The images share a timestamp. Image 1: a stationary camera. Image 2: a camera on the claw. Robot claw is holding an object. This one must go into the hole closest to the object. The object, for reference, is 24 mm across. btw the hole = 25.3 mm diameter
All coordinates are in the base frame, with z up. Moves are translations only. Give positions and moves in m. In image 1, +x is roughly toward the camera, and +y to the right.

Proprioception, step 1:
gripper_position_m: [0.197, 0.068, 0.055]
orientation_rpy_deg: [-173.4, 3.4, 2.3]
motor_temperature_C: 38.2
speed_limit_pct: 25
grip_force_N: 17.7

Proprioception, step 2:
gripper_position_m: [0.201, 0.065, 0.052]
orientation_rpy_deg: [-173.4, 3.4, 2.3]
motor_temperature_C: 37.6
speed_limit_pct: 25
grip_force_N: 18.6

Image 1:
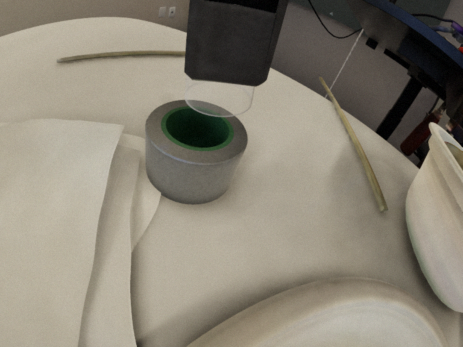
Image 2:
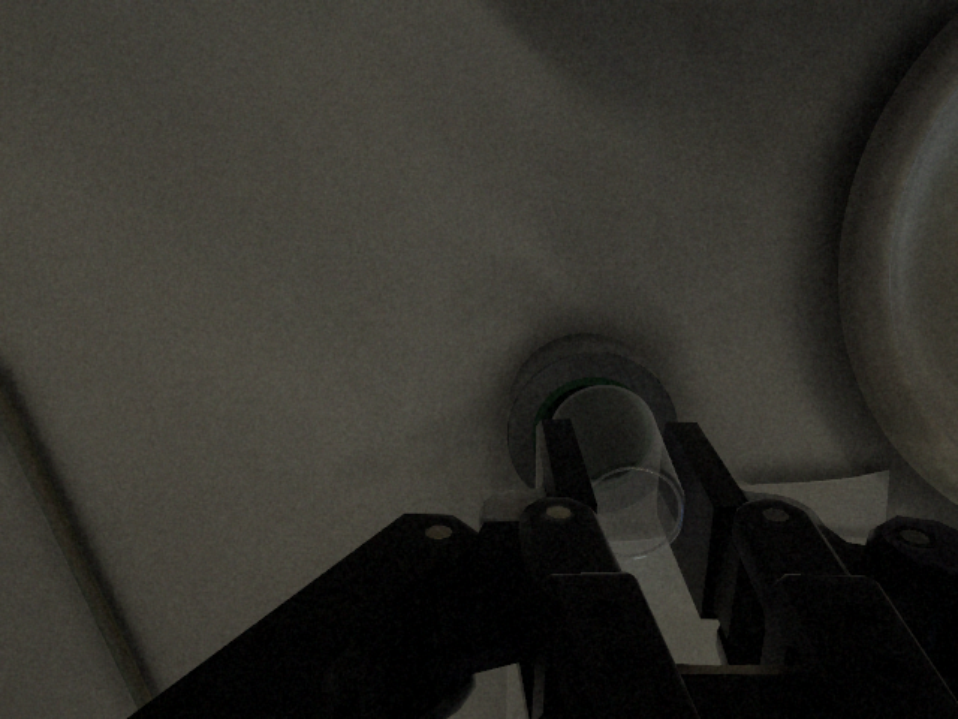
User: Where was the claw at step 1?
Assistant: [0.197, 0.068, 0.055]

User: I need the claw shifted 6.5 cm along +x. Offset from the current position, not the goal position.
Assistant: [0.065, 0.000, 0.000]

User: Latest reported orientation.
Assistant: [-173.4, 3.4, 2.3]

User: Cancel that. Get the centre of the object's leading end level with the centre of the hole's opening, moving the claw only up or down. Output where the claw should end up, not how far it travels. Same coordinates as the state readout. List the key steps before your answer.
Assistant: Now at [0.201, 0.065, 0.052]
Move by [0.000, 0.000, -0.014]
x: 0.201 + 0.000 = 0.201
y: 0.065 + 0.000 = 0.065
z: 0.052 - 0.014 = 0.038
=> [0.201, 0.065, 0.038]
